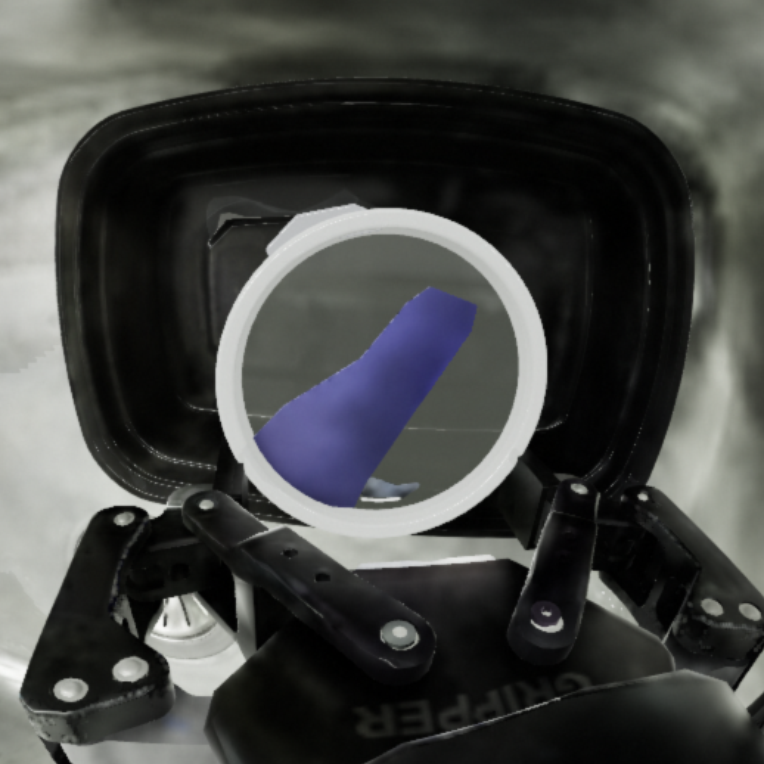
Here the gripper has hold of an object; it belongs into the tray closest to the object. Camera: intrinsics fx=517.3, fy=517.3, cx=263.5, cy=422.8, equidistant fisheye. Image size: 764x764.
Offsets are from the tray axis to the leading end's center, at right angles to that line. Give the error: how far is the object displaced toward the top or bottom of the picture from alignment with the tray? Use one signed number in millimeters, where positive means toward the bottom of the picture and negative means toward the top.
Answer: +13.5 mm
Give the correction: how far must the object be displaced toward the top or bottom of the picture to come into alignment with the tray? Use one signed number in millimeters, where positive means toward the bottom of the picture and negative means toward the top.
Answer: -13.5 mm
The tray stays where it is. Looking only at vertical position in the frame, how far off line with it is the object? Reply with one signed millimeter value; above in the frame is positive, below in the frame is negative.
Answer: -13.5 mm
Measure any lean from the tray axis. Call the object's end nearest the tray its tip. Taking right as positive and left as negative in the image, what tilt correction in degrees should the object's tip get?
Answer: 12°
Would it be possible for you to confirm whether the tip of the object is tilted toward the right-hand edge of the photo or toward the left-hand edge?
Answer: It is tilted toward the left-hand edge.
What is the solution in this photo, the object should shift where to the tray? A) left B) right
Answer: A
